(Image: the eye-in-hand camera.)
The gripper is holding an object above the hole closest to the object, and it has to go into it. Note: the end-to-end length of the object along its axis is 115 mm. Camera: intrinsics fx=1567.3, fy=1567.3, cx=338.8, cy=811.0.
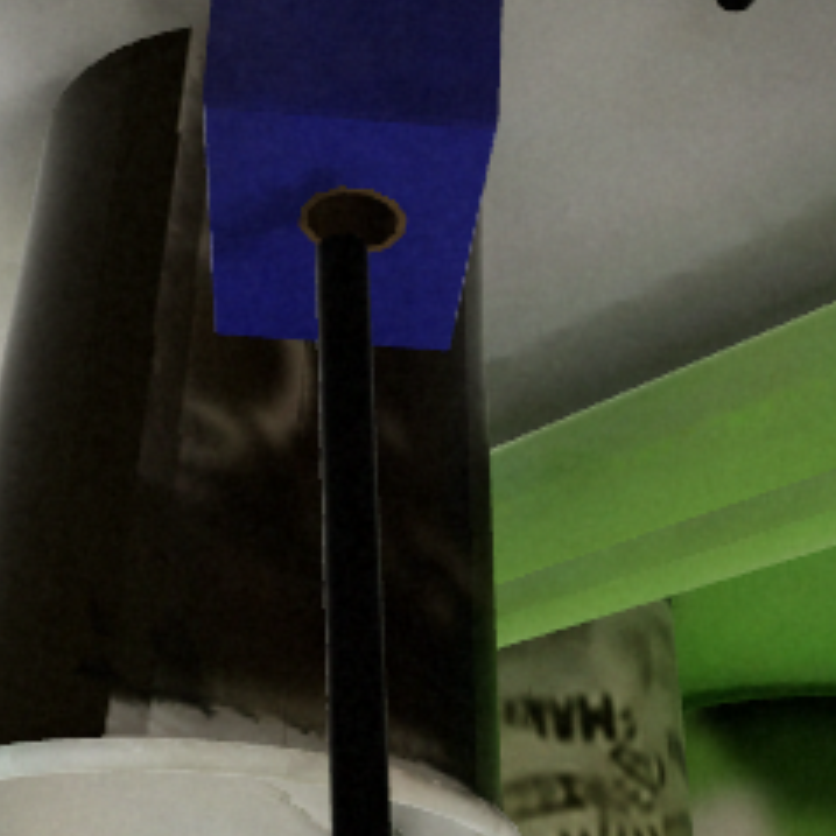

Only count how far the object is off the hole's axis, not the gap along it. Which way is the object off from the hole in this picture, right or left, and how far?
Left, 0.7 mm

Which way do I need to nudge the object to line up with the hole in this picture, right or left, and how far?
Right, 0.7 mm

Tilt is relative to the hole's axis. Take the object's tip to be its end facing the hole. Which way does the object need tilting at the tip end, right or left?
Right

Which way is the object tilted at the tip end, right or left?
Left

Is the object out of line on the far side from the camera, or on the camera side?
On the camera side, 5.9 mm.

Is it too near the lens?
Yes

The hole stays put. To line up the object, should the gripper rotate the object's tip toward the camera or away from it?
Rotate the tip 5° toward the camera.

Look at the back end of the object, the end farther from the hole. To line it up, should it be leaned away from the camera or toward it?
Away
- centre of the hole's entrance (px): [352, 221]
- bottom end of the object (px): [341, 251]
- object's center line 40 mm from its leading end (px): [357, 717]
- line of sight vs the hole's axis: 55 degrees
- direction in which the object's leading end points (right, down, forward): [-0.03, -0.94, 0.33]
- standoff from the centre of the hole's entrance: 6.9 mm
